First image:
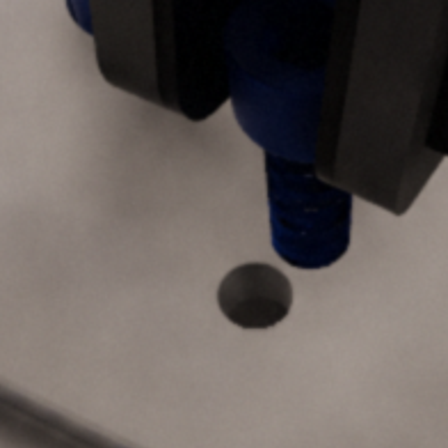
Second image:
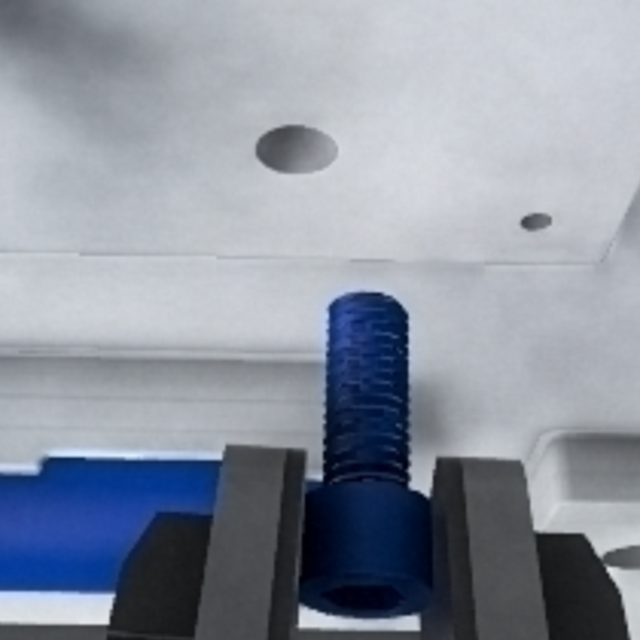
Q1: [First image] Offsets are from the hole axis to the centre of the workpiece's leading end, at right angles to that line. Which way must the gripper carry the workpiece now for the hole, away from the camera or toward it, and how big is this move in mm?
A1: Away from the camera, 3.8 mm.
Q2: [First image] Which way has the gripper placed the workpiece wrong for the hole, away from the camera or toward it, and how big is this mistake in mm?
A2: Toward the camera, 3.8 mm.
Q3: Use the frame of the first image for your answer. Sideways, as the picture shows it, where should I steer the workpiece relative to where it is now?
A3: Further left
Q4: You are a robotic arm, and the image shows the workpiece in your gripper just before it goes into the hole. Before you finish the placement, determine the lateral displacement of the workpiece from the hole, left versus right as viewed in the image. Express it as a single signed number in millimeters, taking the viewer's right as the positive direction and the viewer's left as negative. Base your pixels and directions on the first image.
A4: +6.5 mm
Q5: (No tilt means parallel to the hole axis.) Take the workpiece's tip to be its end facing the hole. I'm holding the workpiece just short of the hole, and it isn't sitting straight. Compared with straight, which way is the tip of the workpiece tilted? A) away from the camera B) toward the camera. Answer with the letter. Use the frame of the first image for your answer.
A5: B
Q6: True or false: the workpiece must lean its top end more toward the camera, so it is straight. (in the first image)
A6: True
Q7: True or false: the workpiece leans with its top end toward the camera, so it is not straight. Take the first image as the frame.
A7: False
